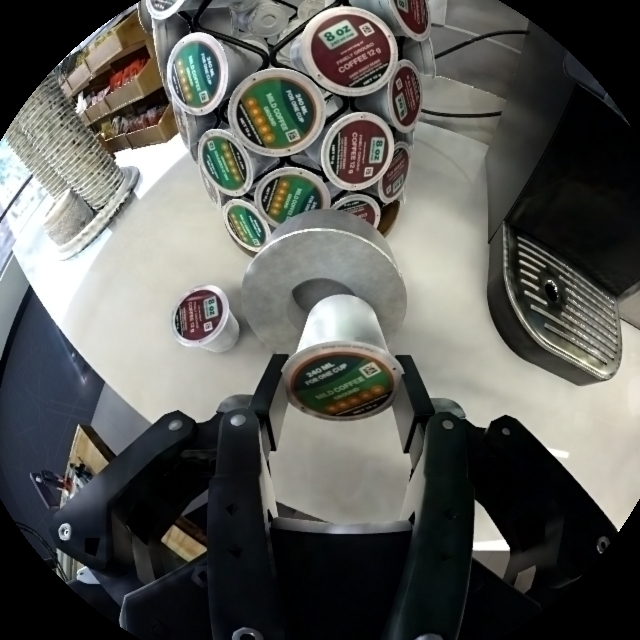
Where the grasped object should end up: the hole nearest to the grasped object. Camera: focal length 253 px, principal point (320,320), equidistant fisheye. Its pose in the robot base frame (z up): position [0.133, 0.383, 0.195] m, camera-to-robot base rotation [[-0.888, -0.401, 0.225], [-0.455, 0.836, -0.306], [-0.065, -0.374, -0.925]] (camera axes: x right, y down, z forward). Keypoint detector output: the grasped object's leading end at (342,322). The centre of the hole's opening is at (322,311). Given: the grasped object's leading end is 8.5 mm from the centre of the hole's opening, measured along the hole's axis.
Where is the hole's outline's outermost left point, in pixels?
(285,308)
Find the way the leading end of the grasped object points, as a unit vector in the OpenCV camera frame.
[0.07, -0.59, 0.81]
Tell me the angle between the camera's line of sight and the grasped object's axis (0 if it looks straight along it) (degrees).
37°
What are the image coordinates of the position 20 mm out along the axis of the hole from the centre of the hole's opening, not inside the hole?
(319,335)
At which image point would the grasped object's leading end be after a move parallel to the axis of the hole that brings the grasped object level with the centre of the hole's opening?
(342,312)
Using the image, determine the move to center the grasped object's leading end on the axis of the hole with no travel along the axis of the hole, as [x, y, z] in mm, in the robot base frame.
[10.2, 4.2, 0.6]
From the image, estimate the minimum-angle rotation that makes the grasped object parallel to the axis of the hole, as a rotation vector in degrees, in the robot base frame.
[-2, -1, -1]
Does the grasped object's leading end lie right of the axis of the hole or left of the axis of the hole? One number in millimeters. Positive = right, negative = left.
11.1
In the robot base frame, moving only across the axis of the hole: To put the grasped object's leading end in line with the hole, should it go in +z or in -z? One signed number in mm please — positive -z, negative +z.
-0.6
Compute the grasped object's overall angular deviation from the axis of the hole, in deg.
3°
